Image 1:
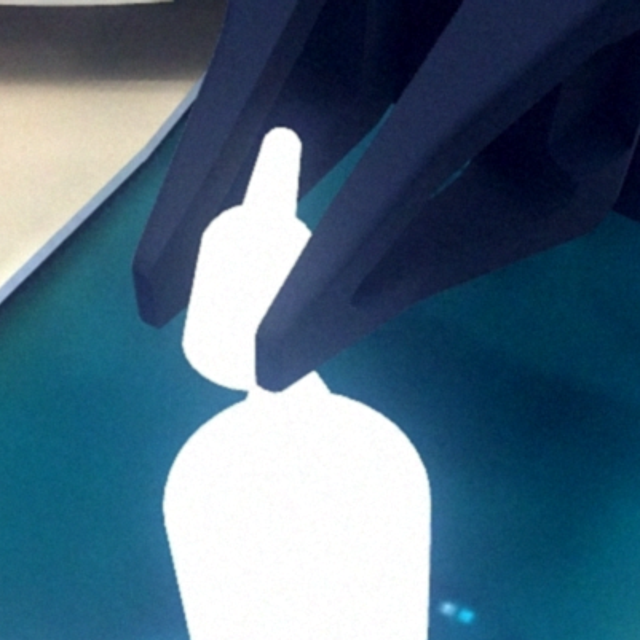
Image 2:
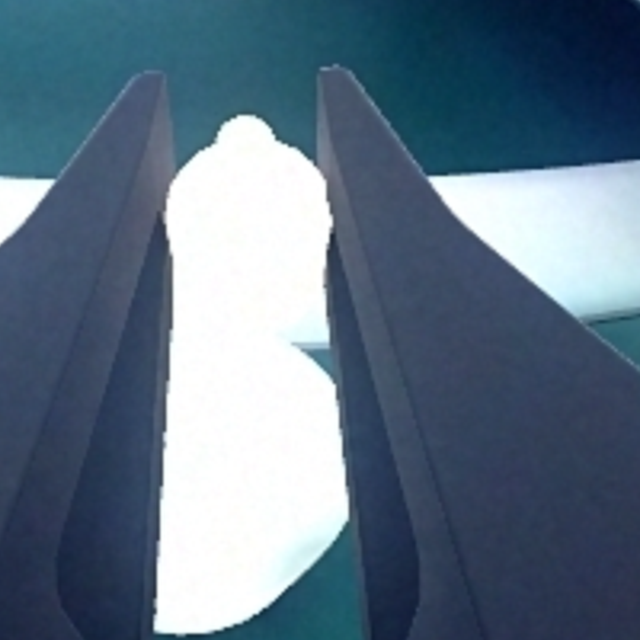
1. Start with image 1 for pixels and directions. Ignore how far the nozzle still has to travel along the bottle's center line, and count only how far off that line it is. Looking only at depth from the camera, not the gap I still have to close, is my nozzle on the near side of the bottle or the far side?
It's on the near side.
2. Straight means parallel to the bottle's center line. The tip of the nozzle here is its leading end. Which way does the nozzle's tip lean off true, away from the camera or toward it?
Toward
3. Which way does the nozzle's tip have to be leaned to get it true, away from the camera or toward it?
Away
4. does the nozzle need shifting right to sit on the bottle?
yes
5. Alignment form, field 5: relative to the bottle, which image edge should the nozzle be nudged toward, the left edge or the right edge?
Right edge
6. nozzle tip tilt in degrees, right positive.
-13.9
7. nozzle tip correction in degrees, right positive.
13.9
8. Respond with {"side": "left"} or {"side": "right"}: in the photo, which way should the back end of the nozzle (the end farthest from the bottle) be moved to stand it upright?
{"side": "left"}
